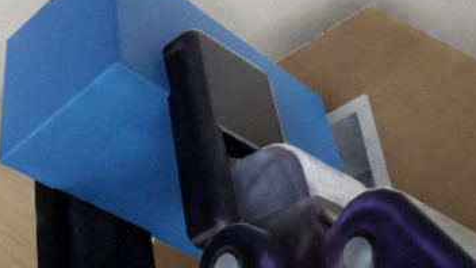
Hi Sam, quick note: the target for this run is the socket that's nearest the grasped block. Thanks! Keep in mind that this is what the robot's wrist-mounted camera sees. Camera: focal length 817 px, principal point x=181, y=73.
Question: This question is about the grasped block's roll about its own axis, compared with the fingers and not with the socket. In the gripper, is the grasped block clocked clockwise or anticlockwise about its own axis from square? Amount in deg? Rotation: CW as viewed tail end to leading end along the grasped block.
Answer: anticlockwise, 3 degrees
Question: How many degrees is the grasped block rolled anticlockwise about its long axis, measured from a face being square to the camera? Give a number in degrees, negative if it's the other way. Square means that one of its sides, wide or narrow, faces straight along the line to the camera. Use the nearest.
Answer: -35
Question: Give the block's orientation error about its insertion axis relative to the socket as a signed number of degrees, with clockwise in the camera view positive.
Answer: -4°
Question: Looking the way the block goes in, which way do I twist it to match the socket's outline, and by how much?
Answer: Clockwise, 4°
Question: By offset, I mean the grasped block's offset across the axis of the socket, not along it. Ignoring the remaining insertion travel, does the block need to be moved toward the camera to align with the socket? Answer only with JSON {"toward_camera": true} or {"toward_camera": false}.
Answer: {"toward_camera": true}
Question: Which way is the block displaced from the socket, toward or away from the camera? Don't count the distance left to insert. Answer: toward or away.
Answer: away
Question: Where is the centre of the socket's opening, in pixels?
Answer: x=306, y=203
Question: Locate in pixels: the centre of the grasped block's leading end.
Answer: x=282, y=186
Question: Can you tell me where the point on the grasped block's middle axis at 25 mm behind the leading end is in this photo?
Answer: x=198, y=136
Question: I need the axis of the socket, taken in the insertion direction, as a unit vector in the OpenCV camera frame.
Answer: [0.66, 0.50, 0.55]
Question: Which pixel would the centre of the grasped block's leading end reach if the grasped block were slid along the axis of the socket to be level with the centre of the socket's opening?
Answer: x=294, y=195
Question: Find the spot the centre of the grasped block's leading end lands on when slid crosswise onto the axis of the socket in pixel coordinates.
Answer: x=294, y=194
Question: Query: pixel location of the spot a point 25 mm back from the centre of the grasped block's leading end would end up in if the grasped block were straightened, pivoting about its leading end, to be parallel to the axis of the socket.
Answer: x=203, y=130
